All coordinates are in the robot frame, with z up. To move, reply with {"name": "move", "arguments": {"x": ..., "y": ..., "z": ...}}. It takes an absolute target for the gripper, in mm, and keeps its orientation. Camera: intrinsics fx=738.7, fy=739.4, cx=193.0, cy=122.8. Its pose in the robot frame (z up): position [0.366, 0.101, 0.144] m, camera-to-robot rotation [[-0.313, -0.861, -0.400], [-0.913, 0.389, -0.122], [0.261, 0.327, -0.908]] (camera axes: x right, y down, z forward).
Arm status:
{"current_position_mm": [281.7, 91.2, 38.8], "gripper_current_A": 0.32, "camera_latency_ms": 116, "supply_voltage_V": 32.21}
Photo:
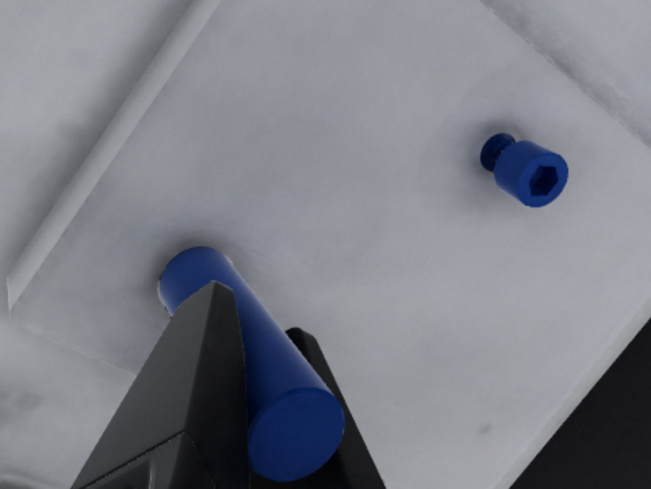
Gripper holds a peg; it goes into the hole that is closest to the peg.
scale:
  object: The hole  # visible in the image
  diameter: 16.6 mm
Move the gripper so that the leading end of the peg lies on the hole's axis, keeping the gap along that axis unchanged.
{"name": "move", "arguments": {"x": 278.5, "y": 91.0, "z": 38.8}}
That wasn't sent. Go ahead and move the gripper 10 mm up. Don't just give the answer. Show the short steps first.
Now at [281.7, 91.2, 38.8]
Move by [0.0, 0.0, 10.0]
x: 281.7 + 0.0 = 281.7
y: 91.2 + 0.0 = 91.2
z: 38.8 + 10.0 = 48.8
Answer: {"name": "move", "arguments": {"x": 281.7, "y": 91.2, "z": 48.8}}
